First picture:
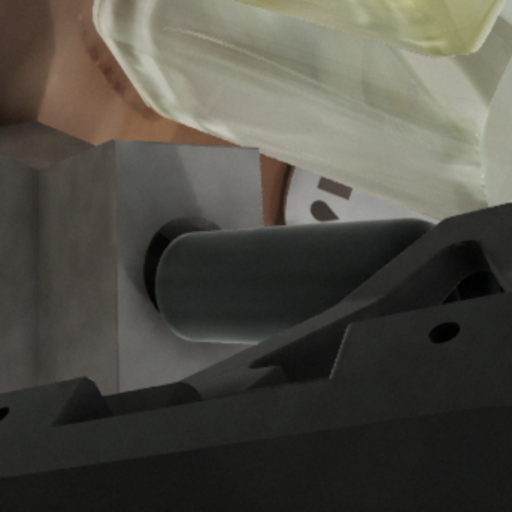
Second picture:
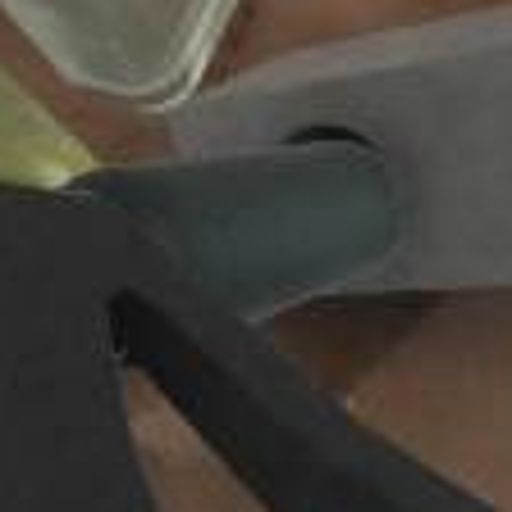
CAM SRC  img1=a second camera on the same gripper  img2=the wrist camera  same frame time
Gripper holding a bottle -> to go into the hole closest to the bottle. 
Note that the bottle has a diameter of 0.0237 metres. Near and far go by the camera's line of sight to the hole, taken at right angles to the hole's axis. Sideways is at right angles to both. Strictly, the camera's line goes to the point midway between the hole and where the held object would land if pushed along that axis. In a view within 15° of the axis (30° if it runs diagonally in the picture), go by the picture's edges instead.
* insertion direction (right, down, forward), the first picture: [-0.45, 0.26, 0.85]
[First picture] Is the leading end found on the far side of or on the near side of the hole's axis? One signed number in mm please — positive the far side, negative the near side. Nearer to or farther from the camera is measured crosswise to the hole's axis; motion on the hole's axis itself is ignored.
-2.5
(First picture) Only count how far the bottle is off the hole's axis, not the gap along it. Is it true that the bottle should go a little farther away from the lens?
Yes
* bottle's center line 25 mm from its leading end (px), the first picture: (271, 285)
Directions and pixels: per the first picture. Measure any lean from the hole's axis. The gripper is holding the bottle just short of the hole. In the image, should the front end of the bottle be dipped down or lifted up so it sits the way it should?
down
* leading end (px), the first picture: (190, 286)
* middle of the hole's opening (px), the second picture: (329, 194)
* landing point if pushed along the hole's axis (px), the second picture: (349, 204)
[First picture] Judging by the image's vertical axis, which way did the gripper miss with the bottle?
Down
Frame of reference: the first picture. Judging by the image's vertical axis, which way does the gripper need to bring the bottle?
Up
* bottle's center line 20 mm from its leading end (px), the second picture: (287, 223)
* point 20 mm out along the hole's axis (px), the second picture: (275, 237)
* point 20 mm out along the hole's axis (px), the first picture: (237, 266)
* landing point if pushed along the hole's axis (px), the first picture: (185, 286)
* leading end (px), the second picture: (343, 209)
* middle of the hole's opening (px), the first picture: (193, 272)
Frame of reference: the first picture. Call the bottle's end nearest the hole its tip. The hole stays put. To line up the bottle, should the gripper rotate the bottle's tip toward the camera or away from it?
Rotate the tip 14° away from the camera.
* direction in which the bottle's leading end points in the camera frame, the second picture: [0.49, -0.14, 0.86]
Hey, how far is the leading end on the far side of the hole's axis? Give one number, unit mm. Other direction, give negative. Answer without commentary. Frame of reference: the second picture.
-1.8
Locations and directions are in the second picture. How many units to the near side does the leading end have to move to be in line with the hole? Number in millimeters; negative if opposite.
-1.8
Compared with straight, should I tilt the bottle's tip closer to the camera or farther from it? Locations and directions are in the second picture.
Closer to the camera.
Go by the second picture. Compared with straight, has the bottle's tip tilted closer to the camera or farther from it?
Farther from the camera.
